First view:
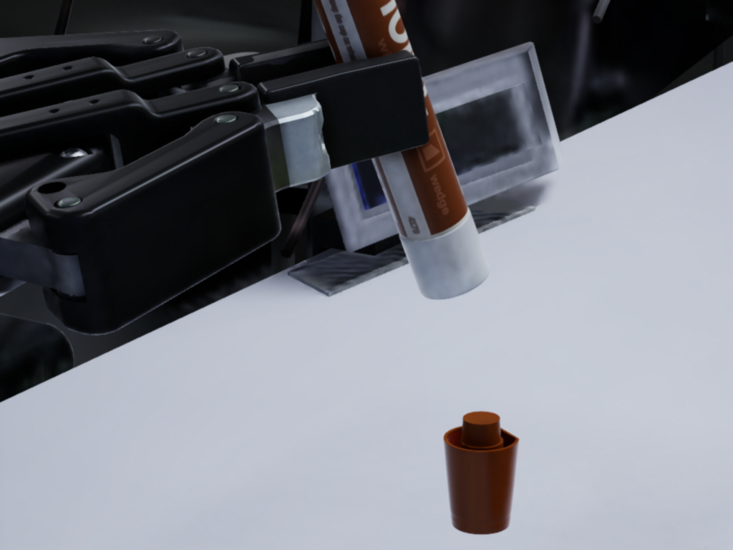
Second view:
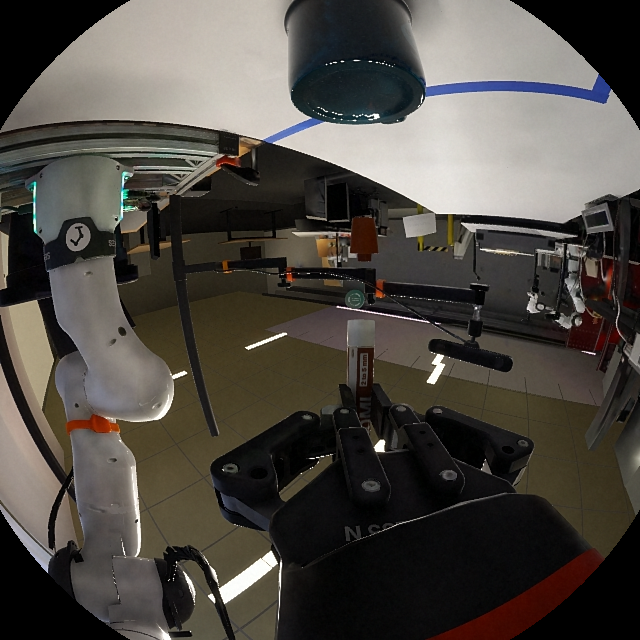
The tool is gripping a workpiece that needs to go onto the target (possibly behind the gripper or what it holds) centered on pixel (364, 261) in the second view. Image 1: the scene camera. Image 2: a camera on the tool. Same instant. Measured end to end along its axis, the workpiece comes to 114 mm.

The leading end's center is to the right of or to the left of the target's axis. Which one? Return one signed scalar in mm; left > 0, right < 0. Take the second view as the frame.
+2.1
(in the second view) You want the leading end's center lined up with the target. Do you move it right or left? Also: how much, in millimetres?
right, 2.1 mm
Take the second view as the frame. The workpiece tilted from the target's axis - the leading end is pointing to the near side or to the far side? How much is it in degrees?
far side, 21°
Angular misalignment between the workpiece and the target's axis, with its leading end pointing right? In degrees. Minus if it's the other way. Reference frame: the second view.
0
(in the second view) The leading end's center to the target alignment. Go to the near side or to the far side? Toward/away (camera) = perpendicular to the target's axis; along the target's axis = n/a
far side
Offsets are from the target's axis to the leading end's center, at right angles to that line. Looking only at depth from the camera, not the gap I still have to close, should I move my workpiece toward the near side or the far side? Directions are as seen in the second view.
Toward the far side.
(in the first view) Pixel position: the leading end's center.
[454, 279]
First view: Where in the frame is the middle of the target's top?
[481, 417]
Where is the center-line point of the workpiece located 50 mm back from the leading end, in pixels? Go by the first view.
[389, 98]
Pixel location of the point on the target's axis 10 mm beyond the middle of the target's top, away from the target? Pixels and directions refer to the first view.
[481, 379]
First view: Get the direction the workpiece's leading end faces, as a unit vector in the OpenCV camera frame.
[0.32, 0.84, 0.44]
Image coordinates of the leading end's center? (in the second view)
[361, 320]
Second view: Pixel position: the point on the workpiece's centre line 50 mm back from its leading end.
[359, 397]
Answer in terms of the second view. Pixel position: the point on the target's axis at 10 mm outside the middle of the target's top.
[364, 276]
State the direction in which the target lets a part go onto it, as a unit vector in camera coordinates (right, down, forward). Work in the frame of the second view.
[-0.04, -0.96, -0.28]
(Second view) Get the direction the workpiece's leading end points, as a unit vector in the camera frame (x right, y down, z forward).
[0.02, -1.00, 0.07]
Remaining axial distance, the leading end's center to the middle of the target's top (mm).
37.6 mm
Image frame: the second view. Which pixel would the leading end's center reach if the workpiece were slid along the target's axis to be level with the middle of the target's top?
[361, 262]
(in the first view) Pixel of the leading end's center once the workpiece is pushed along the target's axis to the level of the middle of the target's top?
[454, 426]
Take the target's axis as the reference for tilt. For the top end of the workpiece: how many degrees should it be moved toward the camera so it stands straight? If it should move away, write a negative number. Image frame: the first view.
-11°
